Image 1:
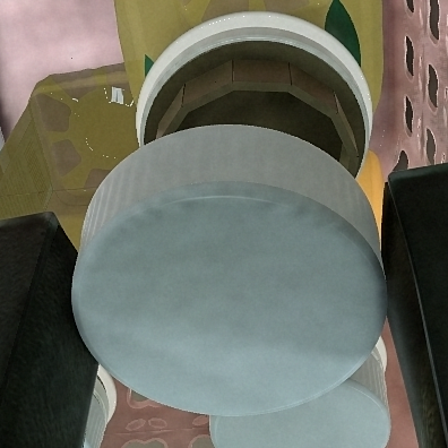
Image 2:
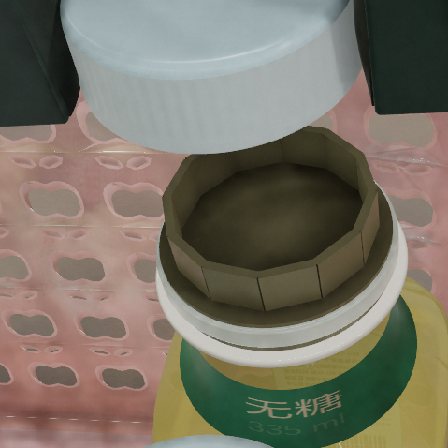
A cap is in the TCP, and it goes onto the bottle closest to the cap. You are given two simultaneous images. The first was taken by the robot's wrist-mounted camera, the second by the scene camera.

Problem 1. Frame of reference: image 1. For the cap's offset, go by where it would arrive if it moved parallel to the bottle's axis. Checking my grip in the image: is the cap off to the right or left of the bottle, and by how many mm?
Left, 3.8 mm
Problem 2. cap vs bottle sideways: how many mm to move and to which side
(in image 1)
3.8 mm, right
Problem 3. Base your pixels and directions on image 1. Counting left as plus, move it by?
-3.8 mm
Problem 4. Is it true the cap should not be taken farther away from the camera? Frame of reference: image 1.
No
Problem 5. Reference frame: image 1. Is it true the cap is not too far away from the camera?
Yes
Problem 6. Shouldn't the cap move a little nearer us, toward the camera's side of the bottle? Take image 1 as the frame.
No
